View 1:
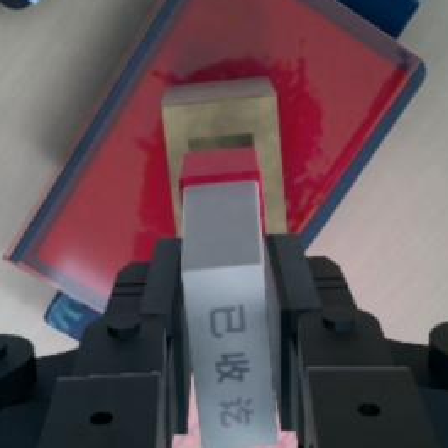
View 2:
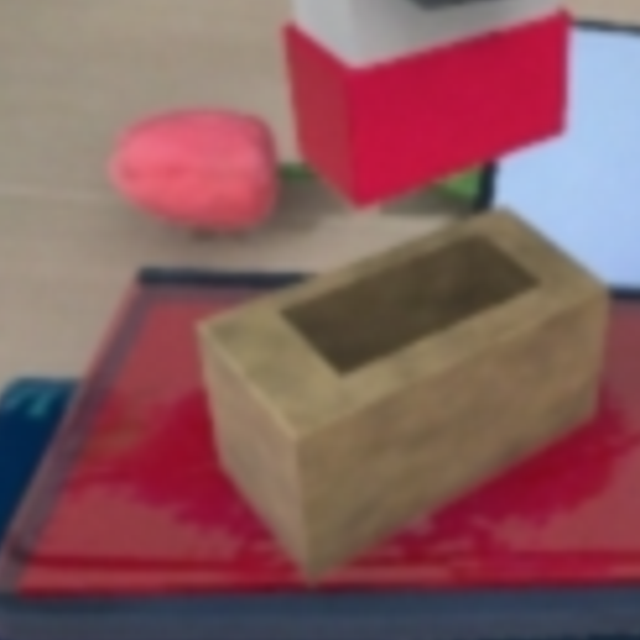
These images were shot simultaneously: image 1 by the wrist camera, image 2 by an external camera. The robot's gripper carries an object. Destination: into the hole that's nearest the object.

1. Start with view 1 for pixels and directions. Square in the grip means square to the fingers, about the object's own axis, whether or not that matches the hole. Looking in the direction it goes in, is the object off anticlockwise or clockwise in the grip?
anticlockwise

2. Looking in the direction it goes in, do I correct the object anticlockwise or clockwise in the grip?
clockwise

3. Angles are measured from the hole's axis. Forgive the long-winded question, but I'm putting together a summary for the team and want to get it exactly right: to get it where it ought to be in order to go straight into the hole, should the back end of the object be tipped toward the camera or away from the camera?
Toward

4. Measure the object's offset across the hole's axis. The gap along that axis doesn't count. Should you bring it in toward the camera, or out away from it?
Out away from it

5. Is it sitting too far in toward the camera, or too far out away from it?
Too far in toward the camera
